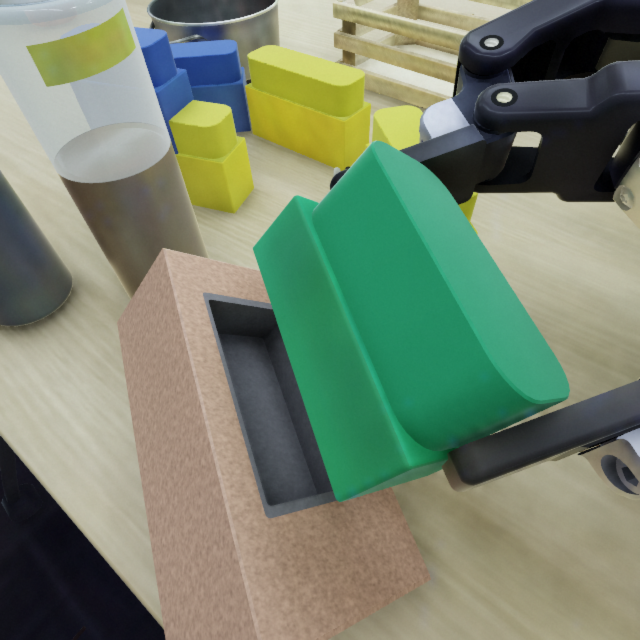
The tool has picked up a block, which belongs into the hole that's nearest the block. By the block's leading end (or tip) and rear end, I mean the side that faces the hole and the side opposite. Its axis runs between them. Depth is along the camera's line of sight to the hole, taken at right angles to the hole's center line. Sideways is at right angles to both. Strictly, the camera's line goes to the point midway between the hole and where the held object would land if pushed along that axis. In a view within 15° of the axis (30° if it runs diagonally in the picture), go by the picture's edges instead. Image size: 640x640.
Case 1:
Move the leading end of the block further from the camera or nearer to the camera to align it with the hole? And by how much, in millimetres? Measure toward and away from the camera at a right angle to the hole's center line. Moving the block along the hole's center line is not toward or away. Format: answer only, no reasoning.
further, 11.9 mm
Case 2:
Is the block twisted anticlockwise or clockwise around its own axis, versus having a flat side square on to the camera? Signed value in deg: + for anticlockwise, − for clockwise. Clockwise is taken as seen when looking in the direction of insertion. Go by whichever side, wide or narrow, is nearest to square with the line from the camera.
-26
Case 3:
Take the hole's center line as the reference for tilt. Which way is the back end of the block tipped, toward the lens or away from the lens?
Toward the lens
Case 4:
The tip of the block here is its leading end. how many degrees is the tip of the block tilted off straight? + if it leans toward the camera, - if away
-4°
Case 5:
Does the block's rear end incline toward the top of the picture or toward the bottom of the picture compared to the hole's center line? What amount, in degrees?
down, 2°
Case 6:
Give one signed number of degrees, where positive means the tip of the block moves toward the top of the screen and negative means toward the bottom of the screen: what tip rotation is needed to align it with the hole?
-2
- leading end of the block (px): (338, 356)
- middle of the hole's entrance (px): (279, 389)
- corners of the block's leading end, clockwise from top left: (251, 245), (338, 266), (429, 475), (337, 503)
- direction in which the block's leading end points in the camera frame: [-0.60, 0.54, 0.58]
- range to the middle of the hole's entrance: 13.4 cm
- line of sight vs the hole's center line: 48°
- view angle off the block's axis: 53°
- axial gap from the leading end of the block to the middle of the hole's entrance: 31.8 mm
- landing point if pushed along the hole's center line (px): (266, 418)
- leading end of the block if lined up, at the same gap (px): (346, 329)
